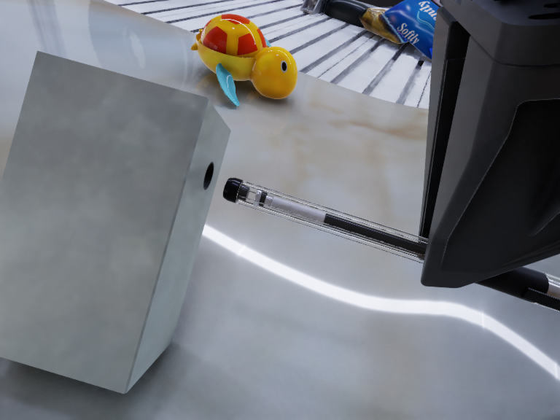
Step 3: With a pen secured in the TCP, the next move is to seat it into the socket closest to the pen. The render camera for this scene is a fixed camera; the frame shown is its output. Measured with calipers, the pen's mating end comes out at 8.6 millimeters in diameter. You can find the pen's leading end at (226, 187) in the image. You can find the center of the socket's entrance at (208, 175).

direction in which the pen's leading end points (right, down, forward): [-0.95, -0.31, 0.04]
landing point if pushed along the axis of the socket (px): (206, 181)
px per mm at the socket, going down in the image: 2.8
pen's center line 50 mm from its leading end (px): (362, 231)
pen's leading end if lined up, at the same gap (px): (228, 181)
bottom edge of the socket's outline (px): (205, 188)
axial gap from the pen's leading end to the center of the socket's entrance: 0.7 cm
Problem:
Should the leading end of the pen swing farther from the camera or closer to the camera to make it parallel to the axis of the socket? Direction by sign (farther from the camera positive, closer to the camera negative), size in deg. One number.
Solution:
-1
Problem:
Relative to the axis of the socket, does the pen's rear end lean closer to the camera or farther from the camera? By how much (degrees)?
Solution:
closer, 1 deg
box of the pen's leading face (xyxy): [221, 176, 230, 198]
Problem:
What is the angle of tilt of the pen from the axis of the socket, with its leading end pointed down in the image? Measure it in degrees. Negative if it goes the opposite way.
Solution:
-2
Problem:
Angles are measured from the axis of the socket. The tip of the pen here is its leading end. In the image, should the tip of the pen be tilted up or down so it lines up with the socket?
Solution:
down
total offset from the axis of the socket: 0.3 cm
